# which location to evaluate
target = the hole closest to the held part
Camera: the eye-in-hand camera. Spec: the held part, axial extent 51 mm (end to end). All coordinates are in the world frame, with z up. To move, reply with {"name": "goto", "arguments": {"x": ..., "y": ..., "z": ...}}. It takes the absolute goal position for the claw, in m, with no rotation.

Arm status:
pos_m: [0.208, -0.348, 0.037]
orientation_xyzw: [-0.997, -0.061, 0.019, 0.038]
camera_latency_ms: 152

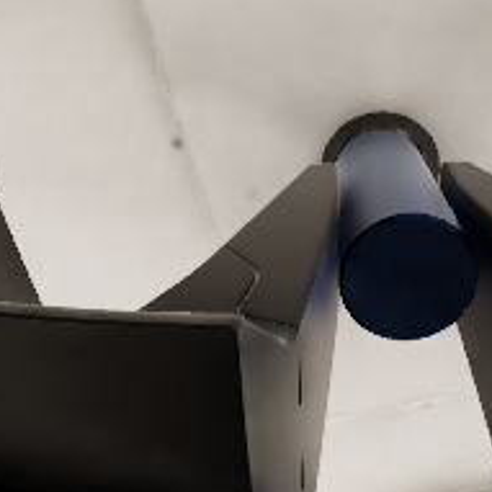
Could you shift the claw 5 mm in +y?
{"name": "goto", "arguments": {"x": 0.208, "y": -0.343, "z": 0.037}}
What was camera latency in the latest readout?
152 ms
